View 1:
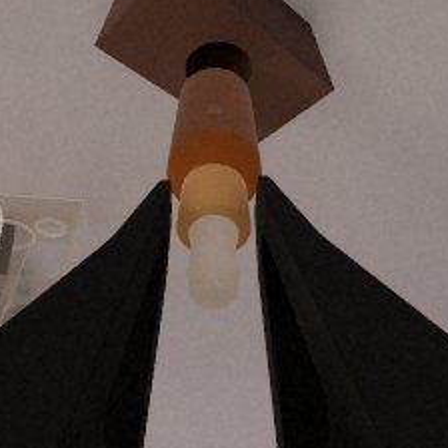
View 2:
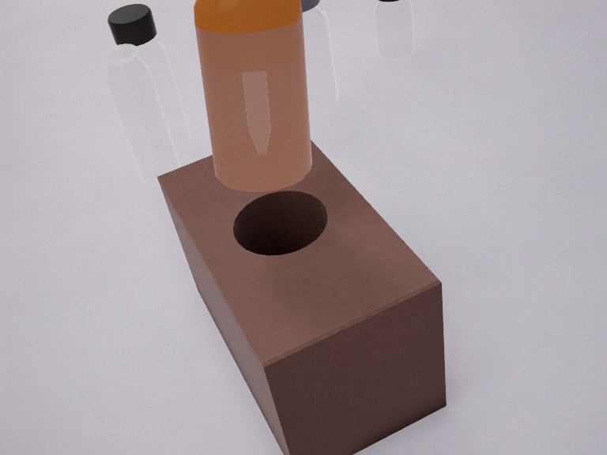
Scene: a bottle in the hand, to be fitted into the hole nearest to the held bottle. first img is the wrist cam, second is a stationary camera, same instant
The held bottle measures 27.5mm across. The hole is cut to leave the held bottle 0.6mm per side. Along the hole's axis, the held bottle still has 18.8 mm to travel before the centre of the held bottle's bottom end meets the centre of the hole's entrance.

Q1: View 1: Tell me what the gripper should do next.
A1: Tilt the bottle's rear end 13° away from the viewer, pivoting on its leading end. Shift the bottle 1.7 mm to the right. Then guide it straight in.
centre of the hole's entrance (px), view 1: [218, 69]
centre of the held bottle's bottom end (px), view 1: [214, 98]
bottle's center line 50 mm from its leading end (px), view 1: [214, 183]
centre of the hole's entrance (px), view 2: [280, 221]
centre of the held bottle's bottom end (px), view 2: [263, 171]
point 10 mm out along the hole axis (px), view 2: [274, 196]
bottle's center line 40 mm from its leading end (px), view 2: [249, 31]
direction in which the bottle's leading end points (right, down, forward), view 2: [0.06, 0.87, 0.50]
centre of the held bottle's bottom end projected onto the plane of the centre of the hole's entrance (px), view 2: [275, 220]
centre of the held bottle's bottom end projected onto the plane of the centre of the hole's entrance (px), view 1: [214, 69]
